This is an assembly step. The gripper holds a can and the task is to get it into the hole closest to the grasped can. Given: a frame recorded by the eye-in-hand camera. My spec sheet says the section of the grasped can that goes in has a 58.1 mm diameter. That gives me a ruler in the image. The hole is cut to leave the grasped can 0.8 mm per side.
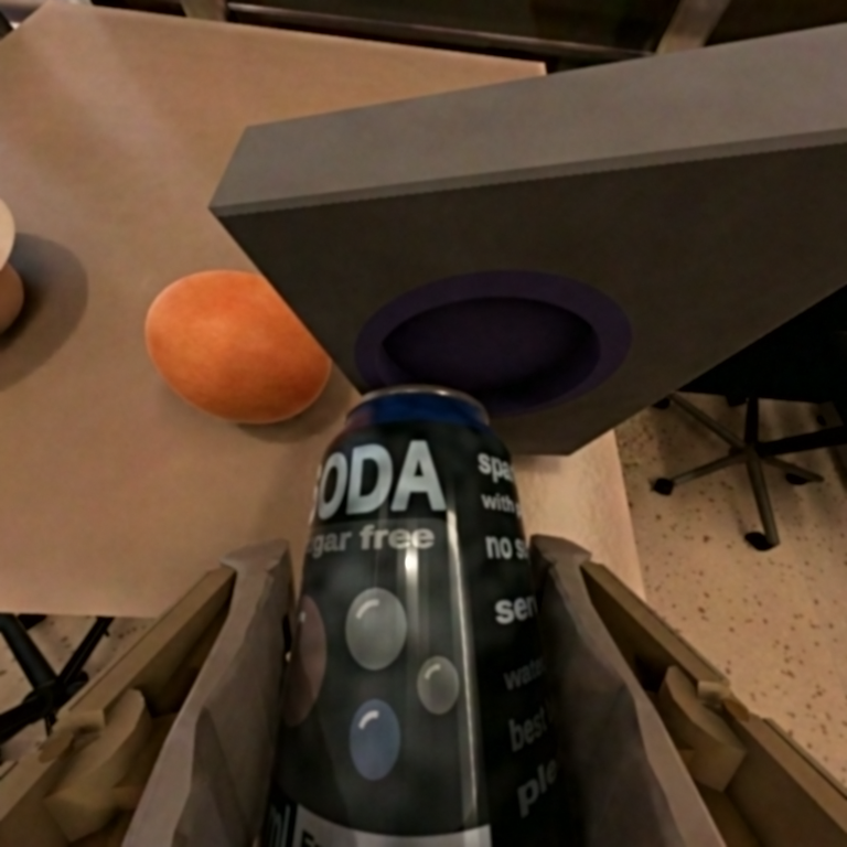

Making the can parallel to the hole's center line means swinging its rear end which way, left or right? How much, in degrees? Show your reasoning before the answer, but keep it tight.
Leading end at (416, 424)
50 mm back along its center line: (417, 569)
If it were straight, that would be at (406, 567)
The difference has a component of 12.7 px right
At about 3.14 px/mm, that's 12.7 / 3.14 = 4.0 mm
Its rear end leans asin(4.0 / 50) = 5° that way, so its leading end points left
Answer: Left, 5°
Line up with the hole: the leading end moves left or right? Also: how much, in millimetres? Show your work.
Leading end at (416, 424), hole at (479, 376)
Gap along the axis ≈ 5.5 mm
Pushed straight in, it lands at (417, 411)
Its miss has a component of 58.5 px left
Scale that way ≈ 2.91 px/mm
Offset = 58.5 / 2.91 = 20.1 mm
Answer: Right, 20.1 mm
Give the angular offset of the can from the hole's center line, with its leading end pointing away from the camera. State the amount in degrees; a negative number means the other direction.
8
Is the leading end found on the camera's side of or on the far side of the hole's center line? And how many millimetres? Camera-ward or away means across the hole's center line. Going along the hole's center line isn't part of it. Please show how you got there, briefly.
Leading end at (416, 424), hole at (479, 376)
Gap along the axis ≈ 5.5 mm
Pushed straight in, it lands at (417, 411)
Its miss has a component of 36.5 px away from the camera
Scale that way ≈ 1.24 px/mm
Offset = 36.5 / 1.24 = 29.4 mm
Answer: Far side, 29.4 mm
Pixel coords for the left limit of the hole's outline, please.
(377, 373)
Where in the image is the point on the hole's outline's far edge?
(468, 413)
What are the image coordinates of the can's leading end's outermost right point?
(487, 422)
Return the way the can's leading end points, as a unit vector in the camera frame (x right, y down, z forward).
[-0.01, -0.88, 0.47]
